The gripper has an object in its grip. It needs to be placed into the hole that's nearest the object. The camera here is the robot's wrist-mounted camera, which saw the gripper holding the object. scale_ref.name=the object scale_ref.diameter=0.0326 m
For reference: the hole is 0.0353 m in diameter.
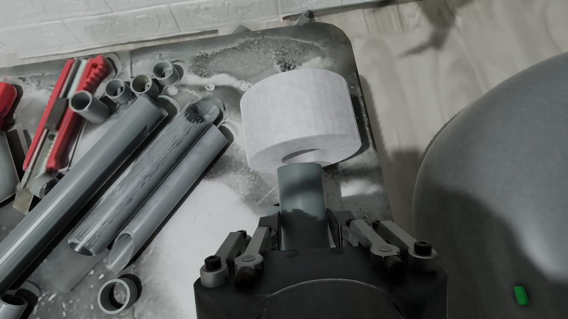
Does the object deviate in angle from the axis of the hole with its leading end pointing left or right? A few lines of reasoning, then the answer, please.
Leading end at (299, 167)
50 mm back along its center line: (305, 237)
If it were straight, that would be at (311, 237)
The difference has a component of 5.8 px left
At about 1.45 px/mm, that's 5.8 / 1.45 = 4.0 mm
Its back end leans asin(4.0 / 50) = 5° that way, so its leading end points right
=> Right
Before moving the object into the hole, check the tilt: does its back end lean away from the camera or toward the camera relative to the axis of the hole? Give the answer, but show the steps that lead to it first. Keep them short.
If it were straight, the object would be seen about 75° from end-on
It's seen about 78° from end-on
Its back end leans 78 - 75 = 3° away from the camera, so its leading end points toward the camera
=> Away
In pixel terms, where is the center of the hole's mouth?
(304, 157)
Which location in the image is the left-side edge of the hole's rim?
(281, 161)
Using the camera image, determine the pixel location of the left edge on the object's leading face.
(276, 169)
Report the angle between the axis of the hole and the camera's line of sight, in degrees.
74 deg
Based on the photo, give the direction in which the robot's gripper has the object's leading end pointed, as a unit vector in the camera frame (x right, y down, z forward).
[-0.08, -0.97, 0.23]
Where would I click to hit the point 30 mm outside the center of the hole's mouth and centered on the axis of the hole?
(312, 196)
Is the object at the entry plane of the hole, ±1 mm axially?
No
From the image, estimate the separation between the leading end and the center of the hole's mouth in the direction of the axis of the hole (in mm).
7.9 mm
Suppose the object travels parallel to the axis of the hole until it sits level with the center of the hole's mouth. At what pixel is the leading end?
(297, 157)
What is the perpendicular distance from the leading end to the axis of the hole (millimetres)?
6.0 mm
